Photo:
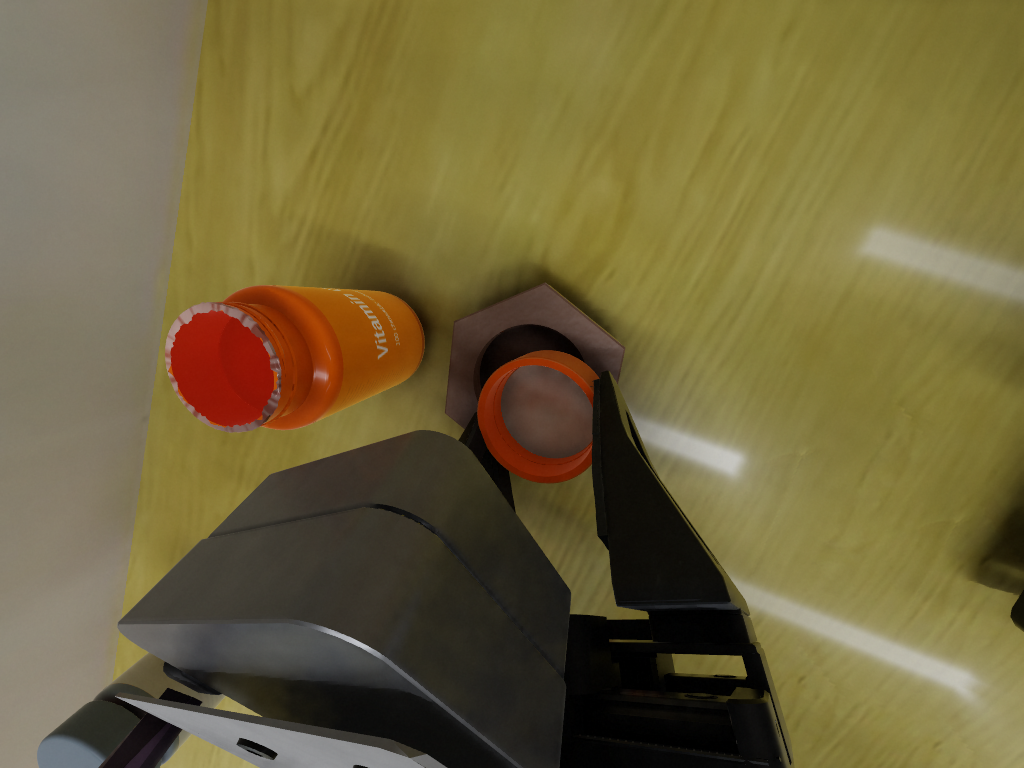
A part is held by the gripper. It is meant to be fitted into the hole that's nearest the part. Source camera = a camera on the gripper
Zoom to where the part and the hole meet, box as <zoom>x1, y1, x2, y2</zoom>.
<zoom>390, 230, 700, 540</zoom>
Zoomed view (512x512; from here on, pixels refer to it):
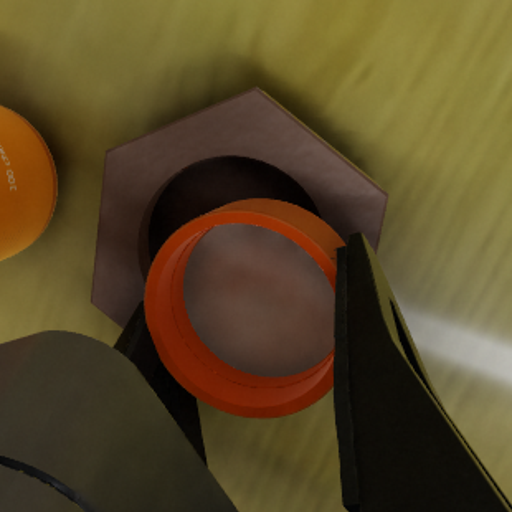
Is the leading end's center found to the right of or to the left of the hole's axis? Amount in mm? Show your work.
Leading end at x=264, y=294, hole at x=230, y=252
Gap along the axis ≈ 6.8 mm
Pushed straight in, it lands at x=266, y=287
Its miss has a component of 37.1 px right
Scale that way ≈ 3.77 px/mm
Offset = 37.1 / 3.77 = 9.8 mm
Final answer: 9.8 mm right
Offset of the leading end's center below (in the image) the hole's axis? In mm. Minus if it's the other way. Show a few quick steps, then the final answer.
Leading end at x=264, y=294, hole at x=230, y=252
Gap along the axis ≈ 6.8 mm
Pushed straight in, it lands at x=266, y=287
Its miss has a component of 33.3 px toward the bottom of the picture
Scale that way ≈ 3.66 px/mm
Offset = 33.3 / 3.66 = 9.1 mm
Final answer: 9.1
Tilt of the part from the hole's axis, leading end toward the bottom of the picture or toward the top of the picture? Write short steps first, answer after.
Leading end at x=264, y=294
10 mm back along its center line: x=253, y=306
If it were straight, that would be at x=261, y=305
The difference has a component of 1.5 px toward the bottom of the picture
At about 4.0 px/mm, that's 1.5 / 4.0 = 0.4 mm
Its rear end leans asin(0.4 / 10) = 2° that way, so its leading end points toward the top of the picture
Final answer: Up
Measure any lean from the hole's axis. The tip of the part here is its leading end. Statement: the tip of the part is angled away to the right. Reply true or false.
true
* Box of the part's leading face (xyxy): [175, 197, 364, 384]
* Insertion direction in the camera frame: [0.17, -0.21, 0.96]
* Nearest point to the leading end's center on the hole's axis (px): x=226, y=258
